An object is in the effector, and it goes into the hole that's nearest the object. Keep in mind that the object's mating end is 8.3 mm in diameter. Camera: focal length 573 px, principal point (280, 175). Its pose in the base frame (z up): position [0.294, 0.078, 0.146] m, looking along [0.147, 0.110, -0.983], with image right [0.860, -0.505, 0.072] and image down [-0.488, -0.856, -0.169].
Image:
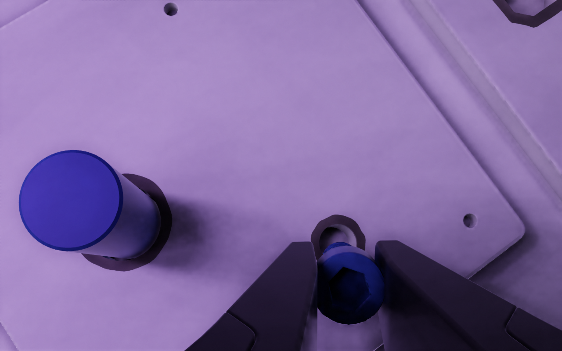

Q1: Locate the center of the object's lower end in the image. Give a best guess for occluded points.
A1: (340, 259)

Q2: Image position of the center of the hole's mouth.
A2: (338, 243)

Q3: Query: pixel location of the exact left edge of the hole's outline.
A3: (318, 243)

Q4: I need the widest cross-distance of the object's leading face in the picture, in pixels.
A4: 37

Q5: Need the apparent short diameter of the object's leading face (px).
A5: 36

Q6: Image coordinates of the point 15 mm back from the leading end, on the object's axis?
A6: (344, 271)

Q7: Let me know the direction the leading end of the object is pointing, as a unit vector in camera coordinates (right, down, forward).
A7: [0.05, -0.01, 1.00]

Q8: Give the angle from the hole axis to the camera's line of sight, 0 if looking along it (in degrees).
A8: 10

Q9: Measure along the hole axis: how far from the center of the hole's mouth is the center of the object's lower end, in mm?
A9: Can't tell exactly when looking along the axis: probably 0 to 11 mm. A side view would settle it.

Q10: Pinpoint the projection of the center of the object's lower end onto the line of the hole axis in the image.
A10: (341, 242)

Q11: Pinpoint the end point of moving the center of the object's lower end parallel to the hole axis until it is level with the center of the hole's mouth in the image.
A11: (336, 260)

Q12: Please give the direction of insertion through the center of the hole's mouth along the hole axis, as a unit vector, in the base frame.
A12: [0.00, 0.00, -1.00]

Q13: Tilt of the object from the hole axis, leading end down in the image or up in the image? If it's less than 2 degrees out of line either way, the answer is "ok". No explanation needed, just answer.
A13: Up

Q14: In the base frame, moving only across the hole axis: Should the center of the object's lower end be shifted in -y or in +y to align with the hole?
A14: +y

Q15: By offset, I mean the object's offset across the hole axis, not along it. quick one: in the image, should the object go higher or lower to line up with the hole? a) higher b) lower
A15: a

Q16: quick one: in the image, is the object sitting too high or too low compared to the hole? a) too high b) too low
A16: b

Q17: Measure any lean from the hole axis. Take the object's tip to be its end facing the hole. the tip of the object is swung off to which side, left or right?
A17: right

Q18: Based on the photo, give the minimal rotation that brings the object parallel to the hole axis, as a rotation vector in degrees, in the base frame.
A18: [-5, 11, 0]

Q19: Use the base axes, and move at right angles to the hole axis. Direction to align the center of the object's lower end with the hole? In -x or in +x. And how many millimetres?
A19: 2 mm +x
